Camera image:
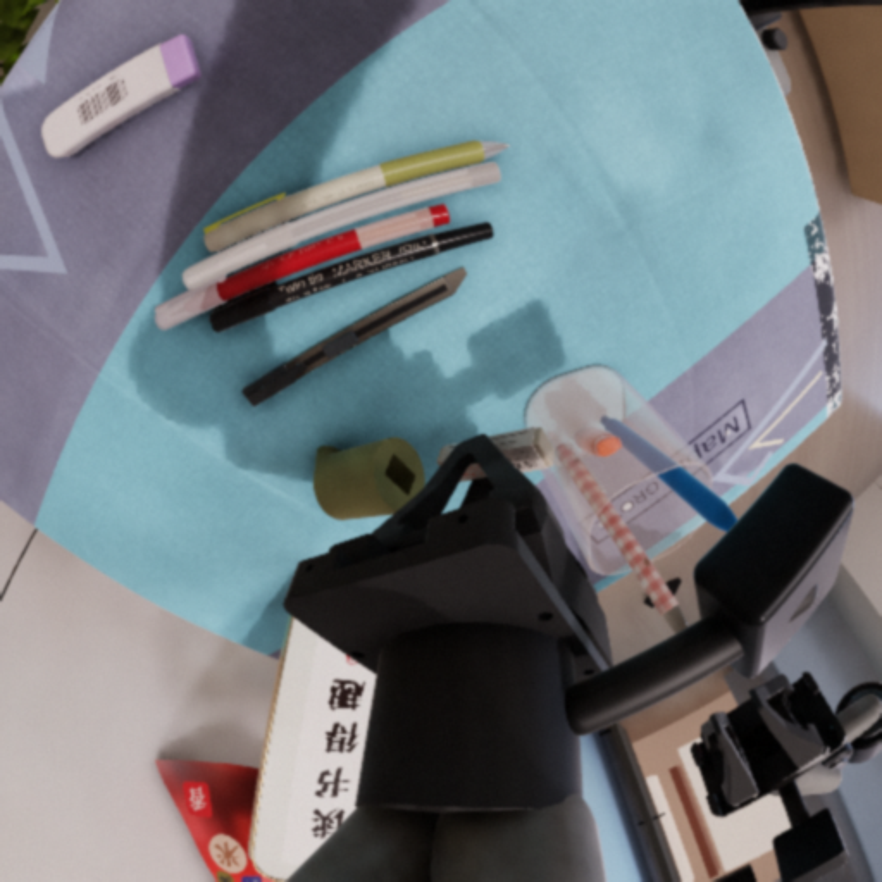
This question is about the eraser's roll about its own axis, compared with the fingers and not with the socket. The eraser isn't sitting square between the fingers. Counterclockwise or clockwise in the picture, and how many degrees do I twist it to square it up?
Clockwise, 7°
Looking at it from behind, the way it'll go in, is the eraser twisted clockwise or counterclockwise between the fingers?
counterclockwise
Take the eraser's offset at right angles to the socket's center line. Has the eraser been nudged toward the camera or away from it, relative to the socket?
Away from it
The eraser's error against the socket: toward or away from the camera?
Away
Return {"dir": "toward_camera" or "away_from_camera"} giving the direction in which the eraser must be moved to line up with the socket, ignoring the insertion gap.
{"dir": "toward_camera"}
